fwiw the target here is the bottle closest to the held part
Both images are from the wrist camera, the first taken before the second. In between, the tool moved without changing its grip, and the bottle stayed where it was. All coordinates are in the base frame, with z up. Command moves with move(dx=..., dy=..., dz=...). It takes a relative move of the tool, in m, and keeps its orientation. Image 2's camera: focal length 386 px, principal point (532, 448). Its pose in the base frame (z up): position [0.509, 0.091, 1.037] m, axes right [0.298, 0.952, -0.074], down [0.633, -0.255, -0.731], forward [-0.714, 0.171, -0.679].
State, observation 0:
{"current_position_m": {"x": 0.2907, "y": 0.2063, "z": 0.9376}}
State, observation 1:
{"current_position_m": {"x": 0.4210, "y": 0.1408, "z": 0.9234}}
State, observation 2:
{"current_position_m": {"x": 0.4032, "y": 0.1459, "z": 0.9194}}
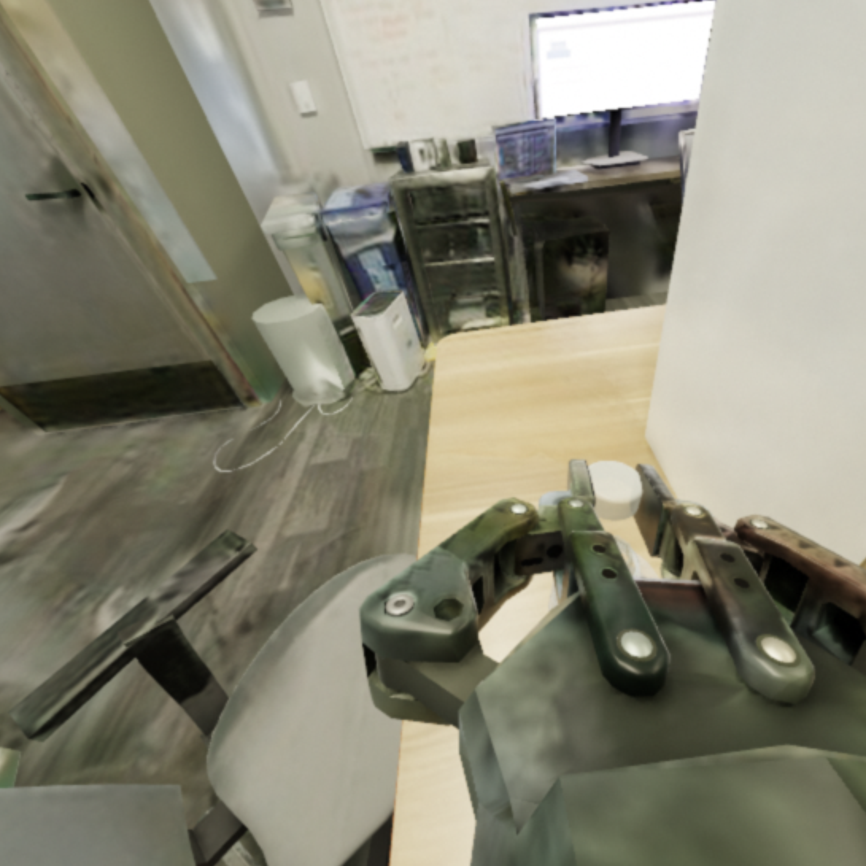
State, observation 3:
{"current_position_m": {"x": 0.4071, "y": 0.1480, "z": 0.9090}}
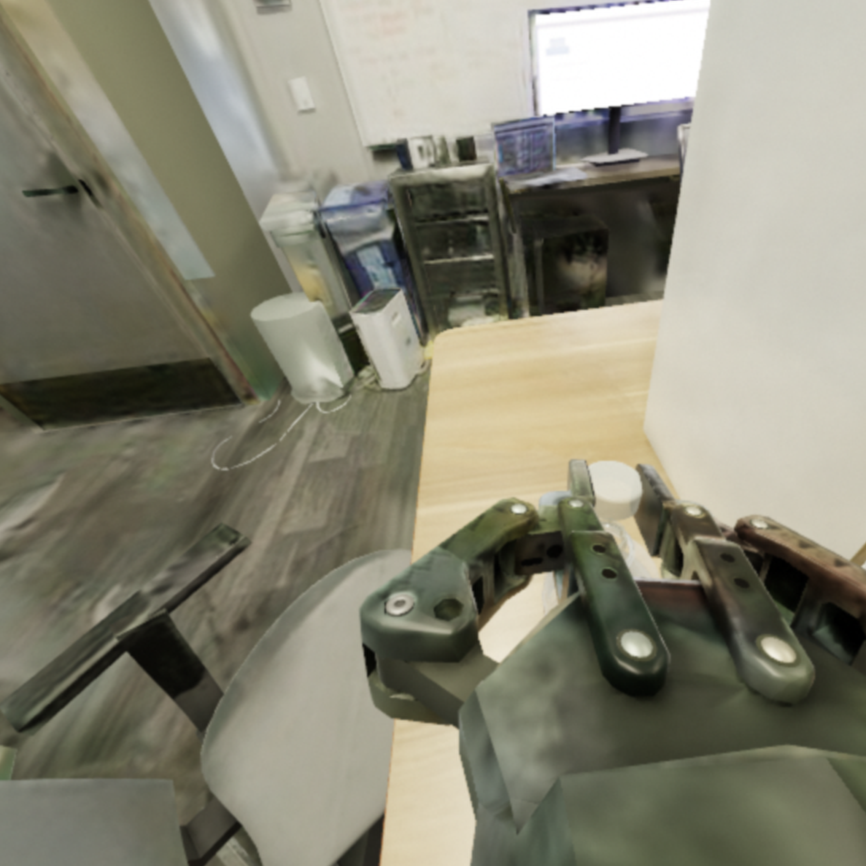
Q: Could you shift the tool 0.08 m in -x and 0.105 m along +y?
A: move(dx=-0.0800, dy=0.1050, dz=0.0000)
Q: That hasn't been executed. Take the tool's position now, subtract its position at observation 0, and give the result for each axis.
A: {"x": 0.1164, "y": -0.0583, "z": -0.0286}
